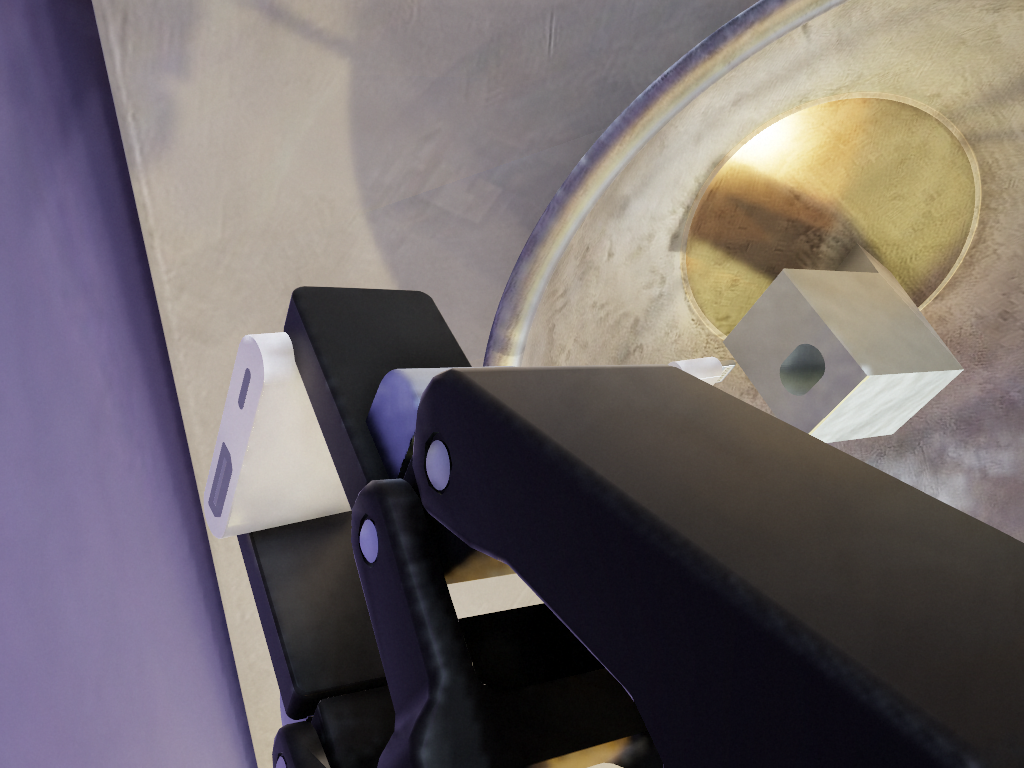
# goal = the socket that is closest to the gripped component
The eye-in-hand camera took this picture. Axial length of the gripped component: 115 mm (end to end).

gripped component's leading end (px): (727, 370)
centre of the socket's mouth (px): (801, 369)
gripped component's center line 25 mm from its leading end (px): (652, 382)
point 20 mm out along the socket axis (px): (745, 372)
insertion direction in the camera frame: [0.81, -0.04, 0.59]
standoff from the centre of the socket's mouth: 21.6 mm
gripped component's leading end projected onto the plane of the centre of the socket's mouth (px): (789, 367)

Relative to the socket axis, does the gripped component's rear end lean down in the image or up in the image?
down

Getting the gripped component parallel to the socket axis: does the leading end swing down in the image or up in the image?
down

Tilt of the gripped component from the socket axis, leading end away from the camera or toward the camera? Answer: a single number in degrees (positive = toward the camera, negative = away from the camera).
-3

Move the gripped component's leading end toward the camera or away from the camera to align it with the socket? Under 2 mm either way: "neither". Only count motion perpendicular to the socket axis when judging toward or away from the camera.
toward
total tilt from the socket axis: 5°
